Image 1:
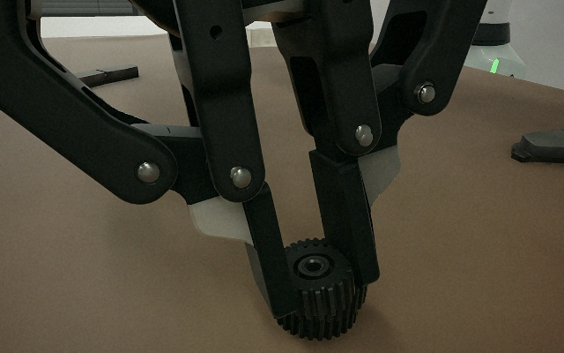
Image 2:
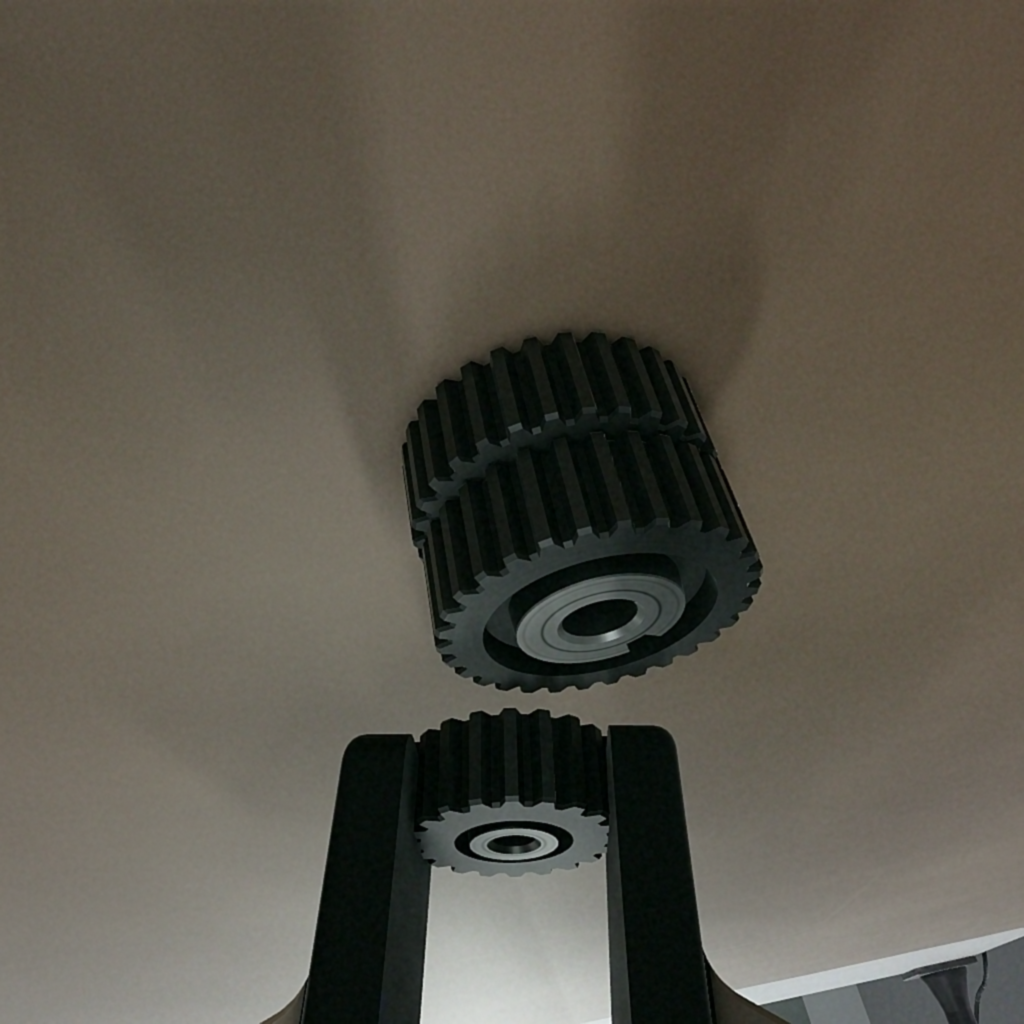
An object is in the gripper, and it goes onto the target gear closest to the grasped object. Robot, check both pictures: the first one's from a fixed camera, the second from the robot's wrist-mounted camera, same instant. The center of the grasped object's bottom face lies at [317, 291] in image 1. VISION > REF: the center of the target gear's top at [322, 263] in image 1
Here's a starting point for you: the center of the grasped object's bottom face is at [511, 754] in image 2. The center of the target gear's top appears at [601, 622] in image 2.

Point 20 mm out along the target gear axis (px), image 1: [326, 214]
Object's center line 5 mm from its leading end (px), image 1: [315, 278]
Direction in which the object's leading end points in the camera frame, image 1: [0.15, 0.90, 0.41]
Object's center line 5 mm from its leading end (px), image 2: [512, 799]
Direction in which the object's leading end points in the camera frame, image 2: [-0.03, -0.76, 0.65]
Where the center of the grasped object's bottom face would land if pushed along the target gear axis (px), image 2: [503, 710]
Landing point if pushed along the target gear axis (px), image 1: [316, 304]

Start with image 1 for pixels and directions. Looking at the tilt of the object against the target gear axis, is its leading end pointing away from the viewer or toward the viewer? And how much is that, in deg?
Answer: 0°

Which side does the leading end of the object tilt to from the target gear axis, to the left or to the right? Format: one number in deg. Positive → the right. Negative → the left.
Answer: 10

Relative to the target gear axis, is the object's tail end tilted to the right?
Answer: No

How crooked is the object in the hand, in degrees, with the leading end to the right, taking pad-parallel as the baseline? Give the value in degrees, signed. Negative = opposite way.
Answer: -2

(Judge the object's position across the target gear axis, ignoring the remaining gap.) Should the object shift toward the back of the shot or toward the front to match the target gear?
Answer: Toward the back

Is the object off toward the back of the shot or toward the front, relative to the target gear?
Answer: Toward the front

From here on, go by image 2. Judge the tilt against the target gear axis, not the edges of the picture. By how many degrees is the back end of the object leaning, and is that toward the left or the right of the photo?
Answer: 8°, toward the left.

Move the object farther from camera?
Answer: No

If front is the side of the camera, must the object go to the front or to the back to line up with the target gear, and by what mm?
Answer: To the front, 16.1 mm.
